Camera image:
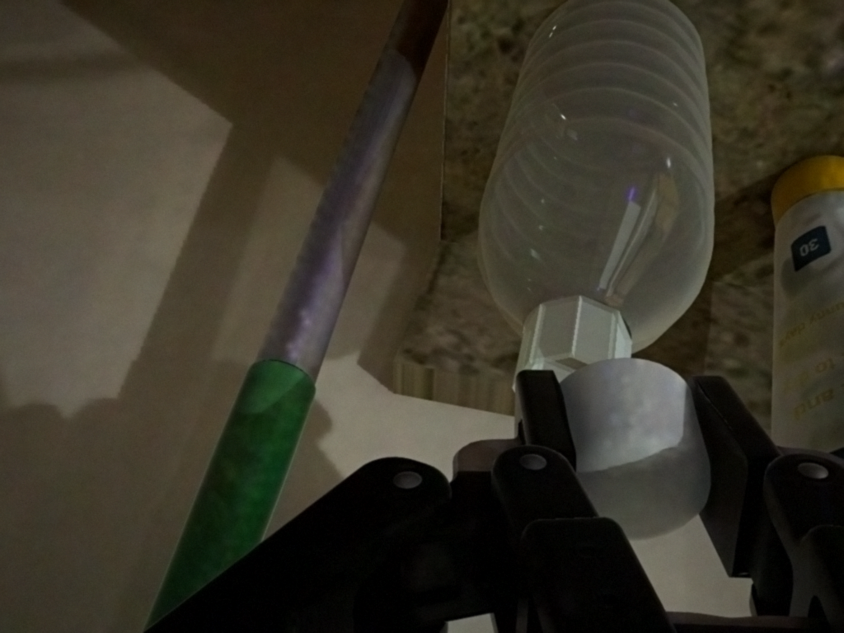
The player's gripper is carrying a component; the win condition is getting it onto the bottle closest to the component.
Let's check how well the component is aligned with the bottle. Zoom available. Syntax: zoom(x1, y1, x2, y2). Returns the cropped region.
zoom(450, 230, 780, 560)
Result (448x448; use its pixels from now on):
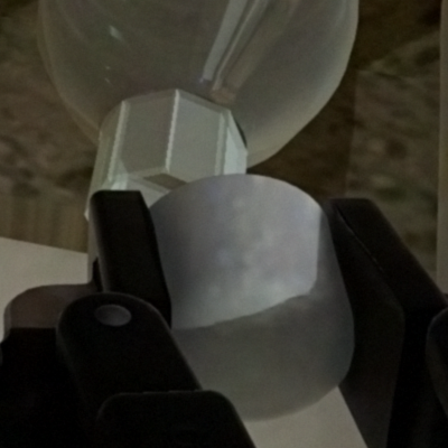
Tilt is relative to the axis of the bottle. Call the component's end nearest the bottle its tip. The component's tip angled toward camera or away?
away
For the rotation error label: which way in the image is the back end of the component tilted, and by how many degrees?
Right, 11°
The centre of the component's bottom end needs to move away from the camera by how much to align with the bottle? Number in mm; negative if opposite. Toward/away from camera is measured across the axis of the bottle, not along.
2.2
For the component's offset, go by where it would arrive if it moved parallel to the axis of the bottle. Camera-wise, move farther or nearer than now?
Farther
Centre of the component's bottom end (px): (229, 246)
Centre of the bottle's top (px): (161, 223)
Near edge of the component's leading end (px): (239, 171)
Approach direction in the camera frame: [0.23, -0.64, 0.74]
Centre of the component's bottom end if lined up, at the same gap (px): (157, 248)
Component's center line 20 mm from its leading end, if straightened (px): (220, 356)
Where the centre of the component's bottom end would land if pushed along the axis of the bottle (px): (231, 221)
